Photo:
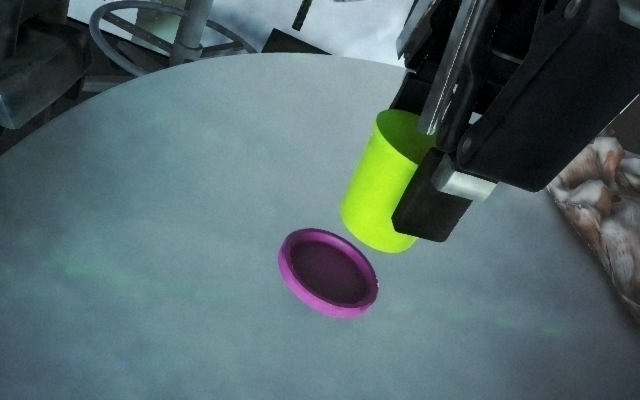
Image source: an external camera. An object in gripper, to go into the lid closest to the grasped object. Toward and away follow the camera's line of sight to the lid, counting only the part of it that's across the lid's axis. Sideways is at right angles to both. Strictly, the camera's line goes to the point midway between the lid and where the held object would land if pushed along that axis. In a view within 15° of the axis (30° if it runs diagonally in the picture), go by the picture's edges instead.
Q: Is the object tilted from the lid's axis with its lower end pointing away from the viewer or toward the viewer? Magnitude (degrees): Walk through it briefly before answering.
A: If it were straight, the object would be seen about 58° from end-on
It's seen about 58° from end-on
Its rear end leans 58 - 58 = 0°
Answer: 0°
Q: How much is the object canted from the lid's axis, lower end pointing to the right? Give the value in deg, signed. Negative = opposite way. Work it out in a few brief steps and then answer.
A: Lower end at (375, 224)
30 mm back along its center line: (406, 171)
If it were straight, that would be at (407, 172)
The difference has a component of 1.8 px to the left
At about 2.41 px/mm, that's 1.8 / 2.41 = 0.7 mm
Its rear end leans asin(0.7 / 30) = 1° that way, so its lower end points to the right
Answer: 1
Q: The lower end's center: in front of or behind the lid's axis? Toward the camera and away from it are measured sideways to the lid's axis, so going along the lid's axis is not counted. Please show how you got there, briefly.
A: Lower end at (375, 224), lid at (331, 265)
Gap along the axis ≈ 26.3 mm
Pushed straight in, it lands at (350, 264)
Its miss has a component of 11.6 px away from the viewer
Scale that way ≈ 1.31 px/mm
Offset = 11.6 / 1.31 = 8.9 mm
Answer: Behind
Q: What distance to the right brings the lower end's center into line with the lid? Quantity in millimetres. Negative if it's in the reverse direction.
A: -7.2
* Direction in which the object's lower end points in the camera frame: [-0.38, 0.76, 0.53]
